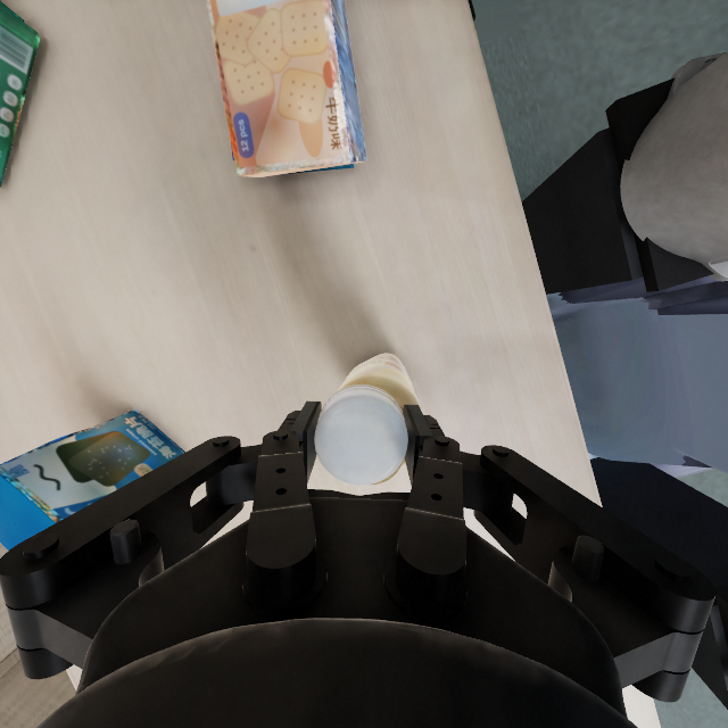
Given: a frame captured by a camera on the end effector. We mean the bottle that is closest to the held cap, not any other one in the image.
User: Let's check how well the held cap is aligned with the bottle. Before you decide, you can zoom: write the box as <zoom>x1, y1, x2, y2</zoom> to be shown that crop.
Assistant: <zoom>240, 280, 450, 490</zoom>
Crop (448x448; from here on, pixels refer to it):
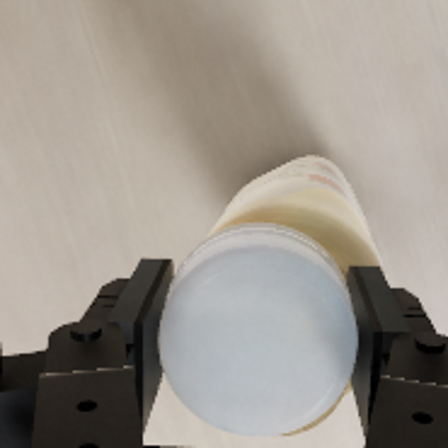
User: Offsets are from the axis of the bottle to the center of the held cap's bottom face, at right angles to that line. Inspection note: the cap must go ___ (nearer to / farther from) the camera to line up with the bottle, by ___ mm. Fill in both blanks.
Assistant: Farther from, 15 mm
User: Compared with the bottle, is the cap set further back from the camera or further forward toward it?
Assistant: Further forward
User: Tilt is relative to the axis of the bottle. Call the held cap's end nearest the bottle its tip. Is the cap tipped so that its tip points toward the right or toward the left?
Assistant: Its tip points toward the left.
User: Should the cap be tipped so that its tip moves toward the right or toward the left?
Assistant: Its tip should move toward the right.
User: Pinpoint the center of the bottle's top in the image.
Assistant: [274, 367]
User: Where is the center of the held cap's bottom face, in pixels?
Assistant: [258, 311]
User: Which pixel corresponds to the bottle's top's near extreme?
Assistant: [291, 297]
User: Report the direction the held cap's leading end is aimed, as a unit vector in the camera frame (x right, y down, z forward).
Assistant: [0.00, -0.15, 0.99]
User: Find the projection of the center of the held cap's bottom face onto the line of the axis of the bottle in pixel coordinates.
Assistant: [272, 381]
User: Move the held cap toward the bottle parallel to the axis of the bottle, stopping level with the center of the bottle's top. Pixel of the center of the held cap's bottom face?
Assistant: [262, 300]
